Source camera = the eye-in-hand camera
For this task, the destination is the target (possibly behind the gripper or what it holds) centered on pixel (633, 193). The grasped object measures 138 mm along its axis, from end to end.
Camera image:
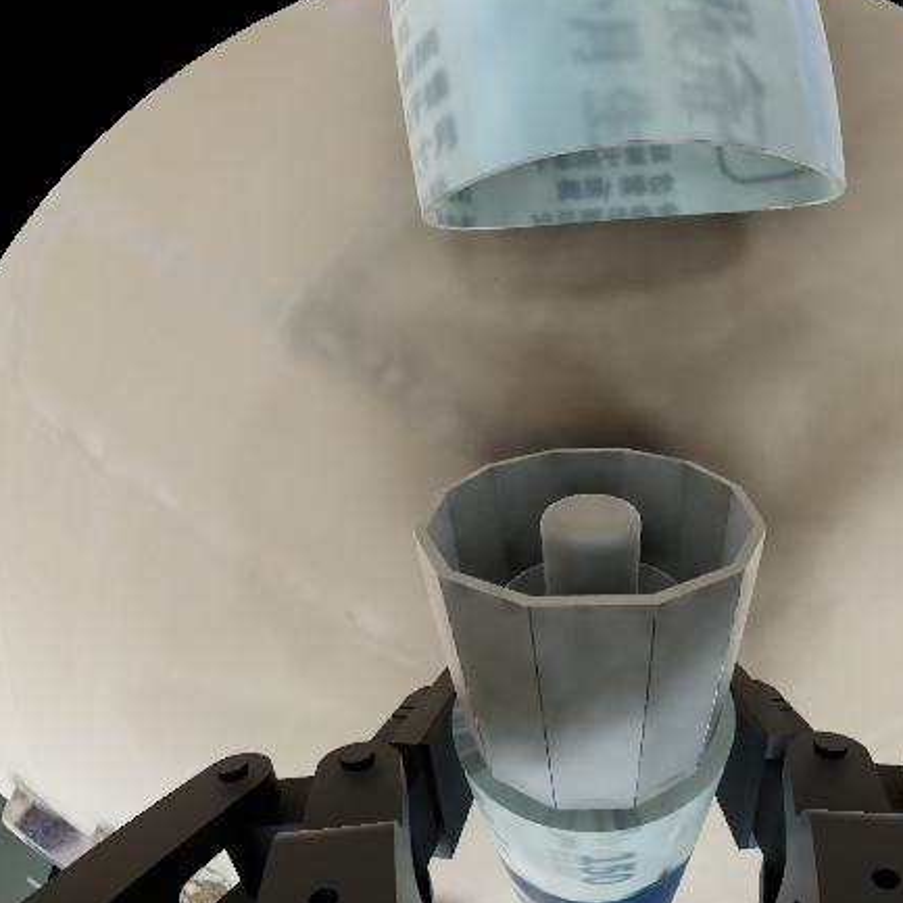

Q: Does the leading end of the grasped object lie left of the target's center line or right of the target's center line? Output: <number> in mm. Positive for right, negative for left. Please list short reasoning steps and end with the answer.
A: Leading end at [589, 502], target at [633, 193]
Gap along the axis ≈ 36.1 mm
Pushed straight in, it lands at [544, 186]
Its miss has a component of 87.1 px left
Scale that way ≈ 9.67 px/mm
Offset = 87.1 / 9.67 = 9.0 mm
=> -9.0
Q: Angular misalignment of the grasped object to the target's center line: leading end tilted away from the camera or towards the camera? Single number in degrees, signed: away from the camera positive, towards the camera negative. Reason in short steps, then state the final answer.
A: Leading end at [589, 502]
50 mm back along its center line: [593, 755]
If it were straight, that would be at [623, 755]
The difference has a component of 1.0 px away from the camera
At about 4.38 px/mm, that's 1.0 / 4.38 = 0.2 mm
Its tail end leans asin(0.2 / 50) = 0° that way
=> 0
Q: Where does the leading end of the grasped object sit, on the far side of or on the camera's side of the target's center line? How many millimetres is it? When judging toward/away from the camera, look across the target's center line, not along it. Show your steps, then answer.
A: Leading end at [589, 502], target at [633, 193]
Gap along the axis ≈ 36.1 mm
Pushed straight in, it lands at [544, 186]
Its miss has a component of 16.5 px towards the camera
Scale that way ≈ 1.7 px/mm
Offset = 16.5 / 1.7 = 9.7 mm
=> 9.7 mm to the camera's side
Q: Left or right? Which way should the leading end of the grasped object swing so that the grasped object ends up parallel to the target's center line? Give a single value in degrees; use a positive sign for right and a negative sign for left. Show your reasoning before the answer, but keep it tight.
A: Leading end at [589, 502]
50 mm back along its center line: [593, 755]
If it were straight, that would be at [623, 755]
The difference has a component of 29.2 px left
At about 5.39 px/mm, that's 29.2 / 5.39 = 5.4 mm
Its tail end leans asin(5.4 / 50) = 6° that way, so its leading end points right
=> -6
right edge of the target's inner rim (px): [819, 200]
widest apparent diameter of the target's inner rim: 398 px
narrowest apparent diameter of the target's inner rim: 75 px
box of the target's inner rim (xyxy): [436, 143, 832, 227]
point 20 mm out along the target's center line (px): [650, 348]
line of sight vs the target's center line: 79 degrees
